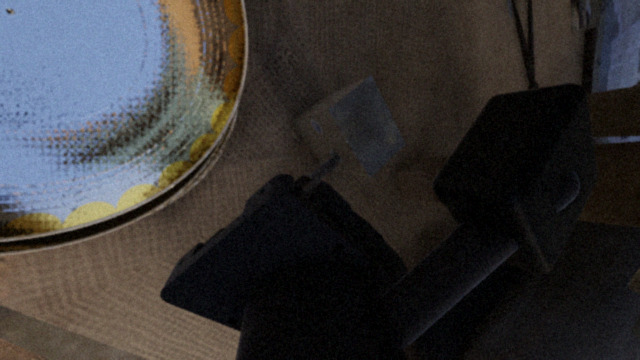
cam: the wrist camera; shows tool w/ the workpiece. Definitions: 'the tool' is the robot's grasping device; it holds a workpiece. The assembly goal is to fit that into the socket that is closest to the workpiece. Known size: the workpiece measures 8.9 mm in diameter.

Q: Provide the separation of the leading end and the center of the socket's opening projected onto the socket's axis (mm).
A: 3.0 mm

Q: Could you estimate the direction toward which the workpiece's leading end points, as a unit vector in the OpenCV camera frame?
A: [0.79, -0.61, 0.07]

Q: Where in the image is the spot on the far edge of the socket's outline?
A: (334, 157)

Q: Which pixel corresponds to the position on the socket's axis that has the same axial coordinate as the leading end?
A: (333, 158)

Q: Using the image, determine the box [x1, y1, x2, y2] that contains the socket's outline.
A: [331, 150, 340, 161]

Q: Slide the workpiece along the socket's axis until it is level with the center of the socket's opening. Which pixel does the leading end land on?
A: (338, 158)

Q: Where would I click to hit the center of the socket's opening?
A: (335, 156)

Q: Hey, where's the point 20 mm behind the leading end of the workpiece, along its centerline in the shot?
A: (316, 175)

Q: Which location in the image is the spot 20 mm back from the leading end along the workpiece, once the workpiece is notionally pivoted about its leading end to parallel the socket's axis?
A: (318, 176)

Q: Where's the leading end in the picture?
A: (335, 160)

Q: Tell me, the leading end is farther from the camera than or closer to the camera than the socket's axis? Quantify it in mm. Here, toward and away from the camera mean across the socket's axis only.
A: Unclear from this view: somewhere between 8.0 mm closer and 3.0 mm farther. A closer look or another angle would help.

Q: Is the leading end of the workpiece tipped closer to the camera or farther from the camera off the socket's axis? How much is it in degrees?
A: Closer, 10°

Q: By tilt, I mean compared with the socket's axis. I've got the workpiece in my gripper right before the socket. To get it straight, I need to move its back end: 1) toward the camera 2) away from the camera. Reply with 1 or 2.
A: 1
